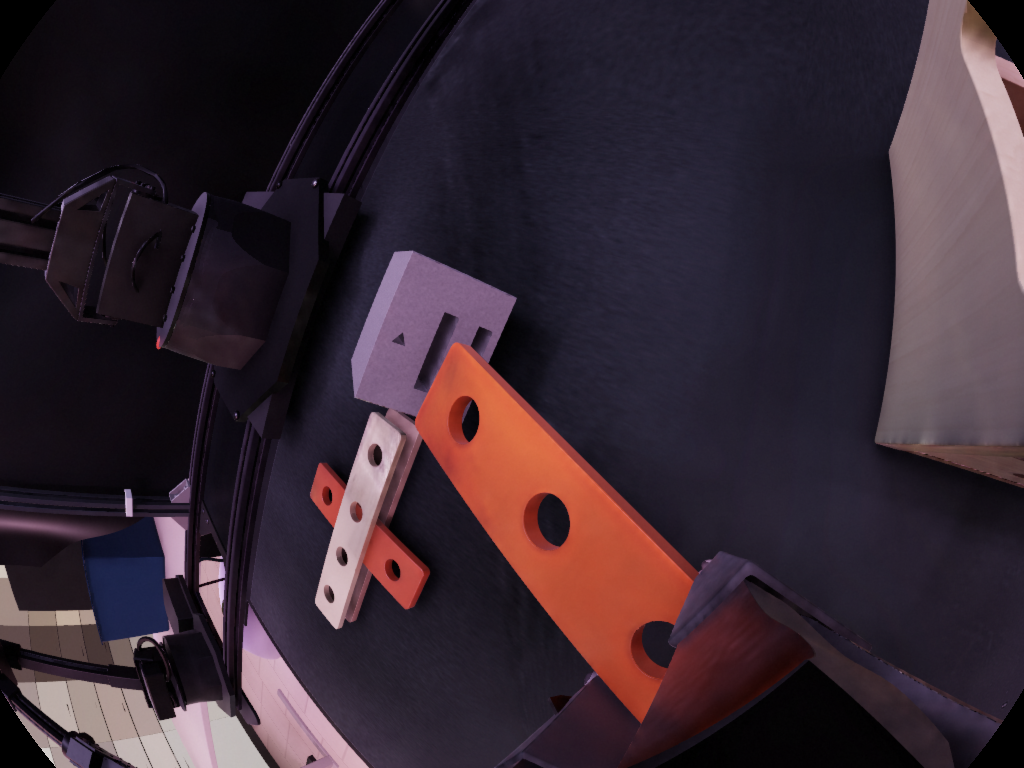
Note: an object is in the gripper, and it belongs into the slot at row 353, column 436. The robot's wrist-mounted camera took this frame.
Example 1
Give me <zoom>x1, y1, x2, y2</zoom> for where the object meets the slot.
<zoom>270, 120, 810, 660</zoom>
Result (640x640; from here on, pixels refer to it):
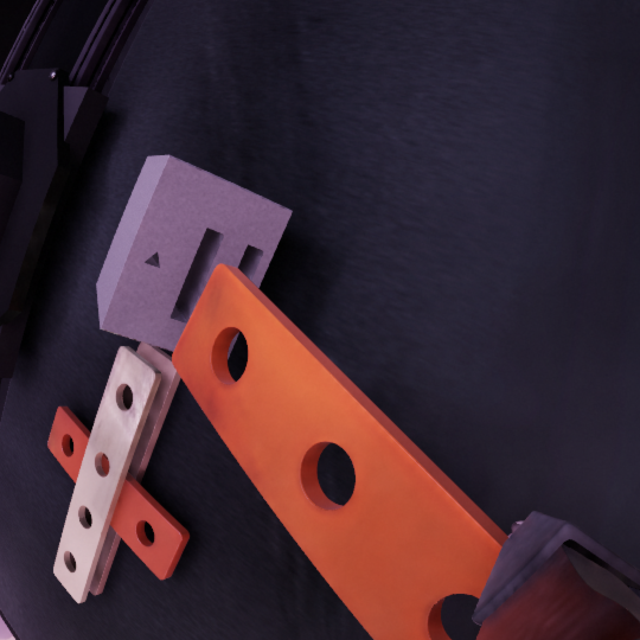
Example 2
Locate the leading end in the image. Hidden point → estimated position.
(200, 313)
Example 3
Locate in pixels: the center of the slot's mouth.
(196, 276)
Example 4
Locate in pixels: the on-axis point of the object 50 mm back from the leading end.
(319, 459)
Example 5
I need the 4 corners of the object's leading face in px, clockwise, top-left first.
(218, 260), (234, 264), (185, 360), (169, 359)
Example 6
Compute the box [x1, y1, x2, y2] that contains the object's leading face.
[169, 260, 234, 360]
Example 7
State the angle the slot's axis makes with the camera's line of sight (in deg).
18 degrees
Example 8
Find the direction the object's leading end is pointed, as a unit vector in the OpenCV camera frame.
[-0.55, -0.55, 0.63]
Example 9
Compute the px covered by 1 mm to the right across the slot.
3.1
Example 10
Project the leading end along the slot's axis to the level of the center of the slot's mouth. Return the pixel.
(176, 280)
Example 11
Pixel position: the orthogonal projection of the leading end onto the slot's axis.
(226, 307)
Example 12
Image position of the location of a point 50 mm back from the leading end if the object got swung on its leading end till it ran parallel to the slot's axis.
(273, 408)
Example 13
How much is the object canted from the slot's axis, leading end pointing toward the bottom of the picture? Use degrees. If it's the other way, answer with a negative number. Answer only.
-18
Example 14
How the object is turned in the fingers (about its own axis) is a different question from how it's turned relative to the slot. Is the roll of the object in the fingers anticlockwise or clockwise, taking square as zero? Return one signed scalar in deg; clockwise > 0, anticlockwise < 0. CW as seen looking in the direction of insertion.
-1
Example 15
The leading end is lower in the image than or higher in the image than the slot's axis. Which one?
lower
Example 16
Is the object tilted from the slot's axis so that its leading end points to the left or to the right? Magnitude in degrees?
left, 12 degrees
